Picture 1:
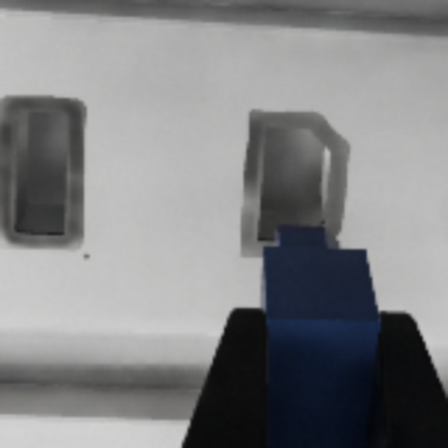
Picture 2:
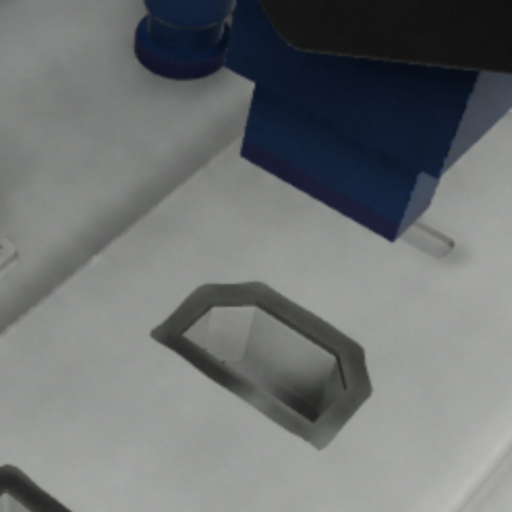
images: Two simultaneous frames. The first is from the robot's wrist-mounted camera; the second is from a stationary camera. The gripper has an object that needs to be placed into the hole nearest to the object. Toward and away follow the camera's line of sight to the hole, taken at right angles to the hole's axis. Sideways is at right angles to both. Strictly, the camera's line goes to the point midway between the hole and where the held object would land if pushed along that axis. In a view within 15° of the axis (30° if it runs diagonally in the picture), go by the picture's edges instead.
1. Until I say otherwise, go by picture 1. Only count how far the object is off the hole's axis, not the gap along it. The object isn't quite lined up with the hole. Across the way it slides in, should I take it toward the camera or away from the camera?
toward

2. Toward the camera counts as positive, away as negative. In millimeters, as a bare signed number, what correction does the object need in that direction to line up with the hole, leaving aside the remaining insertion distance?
1.6

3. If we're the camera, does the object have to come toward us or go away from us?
toward us
